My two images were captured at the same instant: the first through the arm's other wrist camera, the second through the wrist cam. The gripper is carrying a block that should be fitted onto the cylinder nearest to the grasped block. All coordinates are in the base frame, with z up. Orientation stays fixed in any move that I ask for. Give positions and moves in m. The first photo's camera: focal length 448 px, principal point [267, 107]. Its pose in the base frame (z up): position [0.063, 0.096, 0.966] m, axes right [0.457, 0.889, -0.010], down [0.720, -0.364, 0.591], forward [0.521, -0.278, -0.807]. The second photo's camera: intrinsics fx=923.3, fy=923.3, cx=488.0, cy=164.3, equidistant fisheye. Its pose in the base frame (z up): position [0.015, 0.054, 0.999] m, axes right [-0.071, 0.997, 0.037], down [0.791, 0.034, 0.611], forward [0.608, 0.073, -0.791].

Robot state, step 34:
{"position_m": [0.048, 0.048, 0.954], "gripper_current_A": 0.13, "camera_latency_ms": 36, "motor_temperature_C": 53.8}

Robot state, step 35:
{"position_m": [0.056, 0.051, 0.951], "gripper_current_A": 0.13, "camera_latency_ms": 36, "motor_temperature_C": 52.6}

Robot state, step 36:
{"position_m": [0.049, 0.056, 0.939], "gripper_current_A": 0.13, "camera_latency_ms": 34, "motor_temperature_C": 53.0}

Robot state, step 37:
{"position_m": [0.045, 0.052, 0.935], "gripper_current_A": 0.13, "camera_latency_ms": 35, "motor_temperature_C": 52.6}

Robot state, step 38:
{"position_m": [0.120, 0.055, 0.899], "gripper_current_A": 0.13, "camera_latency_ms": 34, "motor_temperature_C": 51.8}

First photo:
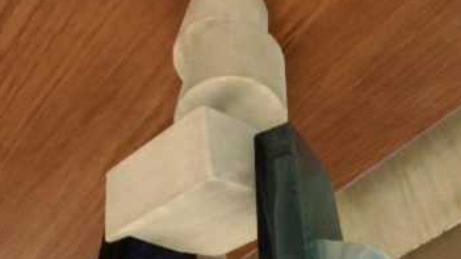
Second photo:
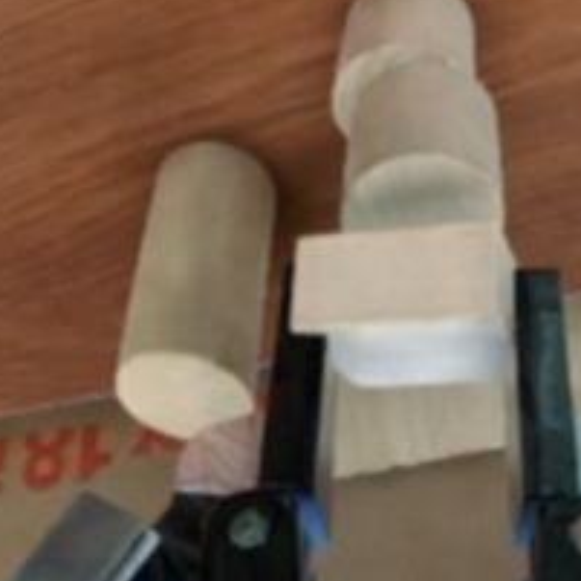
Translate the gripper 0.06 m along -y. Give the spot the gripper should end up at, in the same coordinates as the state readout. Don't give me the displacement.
[0.120, -0.005, 0.899]
